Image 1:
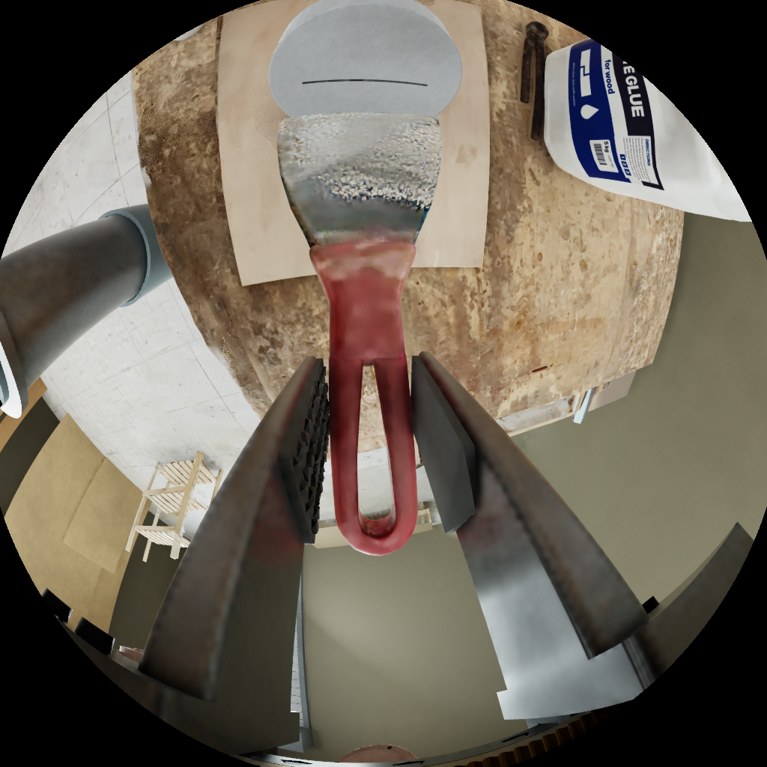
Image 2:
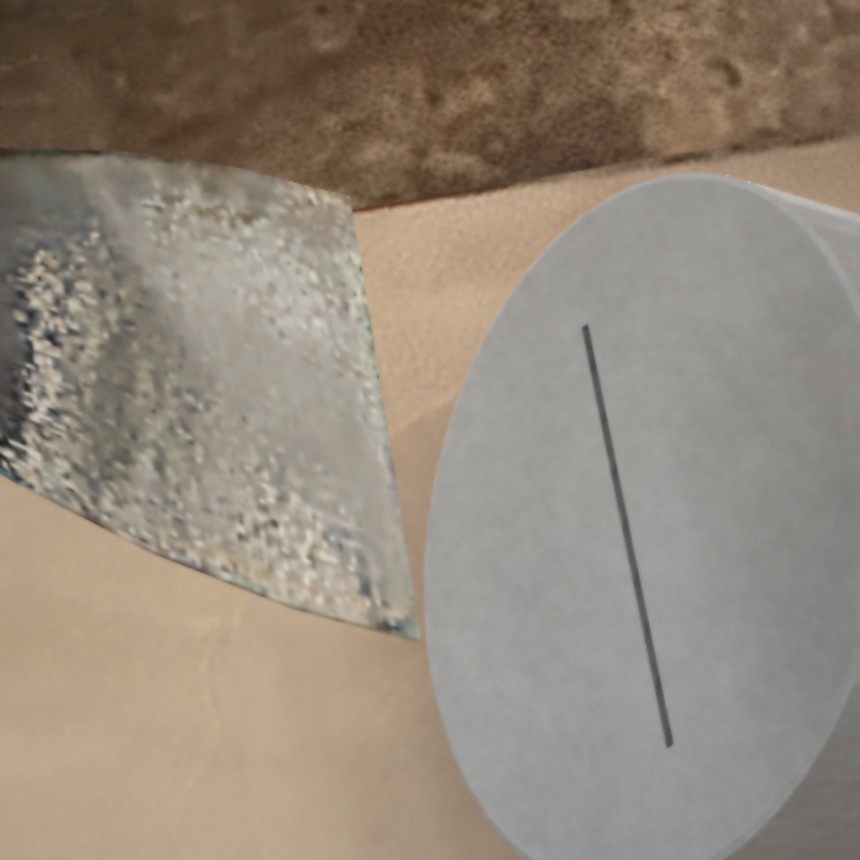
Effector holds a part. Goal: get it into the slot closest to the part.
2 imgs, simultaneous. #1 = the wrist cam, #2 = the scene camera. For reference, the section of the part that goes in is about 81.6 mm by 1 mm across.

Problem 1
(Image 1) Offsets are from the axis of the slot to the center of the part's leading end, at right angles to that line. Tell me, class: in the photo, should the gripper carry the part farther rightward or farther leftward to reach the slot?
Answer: It should carry it farther rightward.
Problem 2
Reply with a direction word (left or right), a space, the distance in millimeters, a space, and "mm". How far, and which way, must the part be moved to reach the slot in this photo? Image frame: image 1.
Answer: right 4.1 mm
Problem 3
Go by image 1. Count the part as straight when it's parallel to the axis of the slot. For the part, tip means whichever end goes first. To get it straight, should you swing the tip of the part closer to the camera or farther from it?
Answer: closer
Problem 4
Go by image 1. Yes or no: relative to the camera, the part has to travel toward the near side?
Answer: No
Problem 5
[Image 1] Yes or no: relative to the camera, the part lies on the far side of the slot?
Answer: No
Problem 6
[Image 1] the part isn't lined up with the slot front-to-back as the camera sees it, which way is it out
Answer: forward, toward the camera
